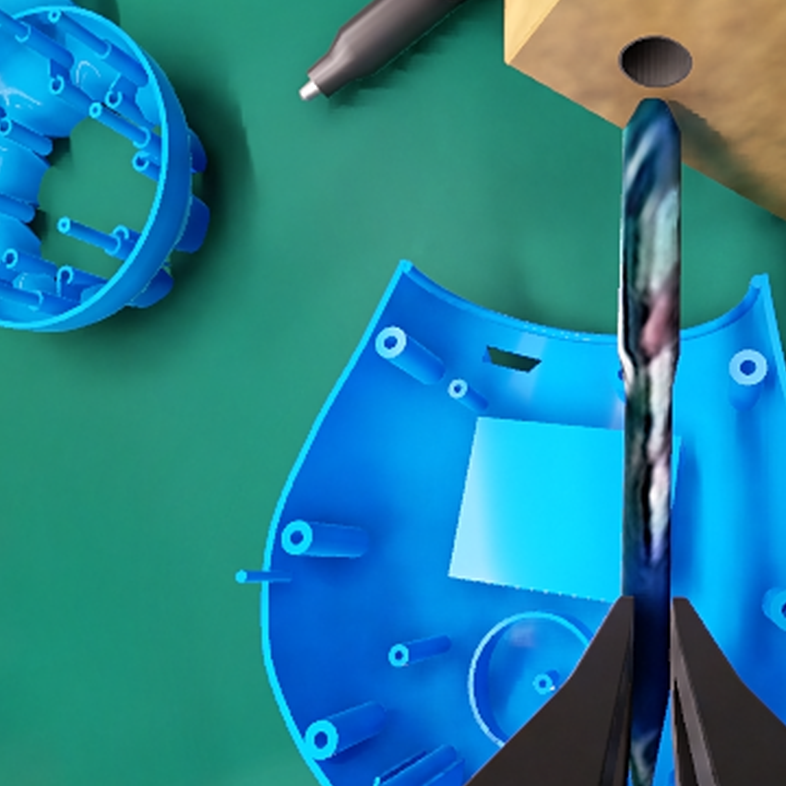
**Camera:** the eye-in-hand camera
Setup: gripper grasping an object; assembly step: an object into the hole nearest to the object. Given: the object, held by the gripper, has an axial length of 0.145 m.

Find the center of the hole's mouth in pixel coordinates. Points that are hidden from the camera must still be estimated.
[655, 63]
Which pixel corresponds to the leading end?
[653, 104]
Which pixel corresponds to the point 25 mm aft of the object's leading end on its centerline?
[651, 228]
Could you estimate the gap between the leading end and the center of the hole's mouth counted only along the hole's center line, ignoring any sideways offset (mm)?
1.9
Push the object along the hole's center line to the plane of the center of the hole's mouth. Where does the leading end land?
[653, 95]
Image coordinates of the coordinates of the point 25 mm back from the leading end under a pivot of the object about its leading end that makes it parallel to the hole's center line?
[653, 225]
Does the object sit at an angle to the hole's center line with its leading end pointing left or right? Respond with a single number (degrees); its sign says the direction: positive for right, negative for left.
1
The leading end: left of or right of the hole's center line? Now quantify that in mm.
0.5 mm left
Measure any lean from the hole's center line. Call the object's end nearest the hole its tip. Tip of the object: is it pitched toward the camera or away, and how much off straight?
Toward, 3°
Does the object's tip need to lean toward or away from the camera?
It needs to lean away from the camera.
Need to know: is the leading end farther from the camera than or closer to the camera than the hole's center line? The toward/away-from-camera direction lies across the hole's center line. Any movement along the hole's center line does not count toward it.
Farther
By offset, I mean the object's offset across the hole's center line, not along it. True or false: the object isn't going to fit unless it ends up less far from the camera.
True
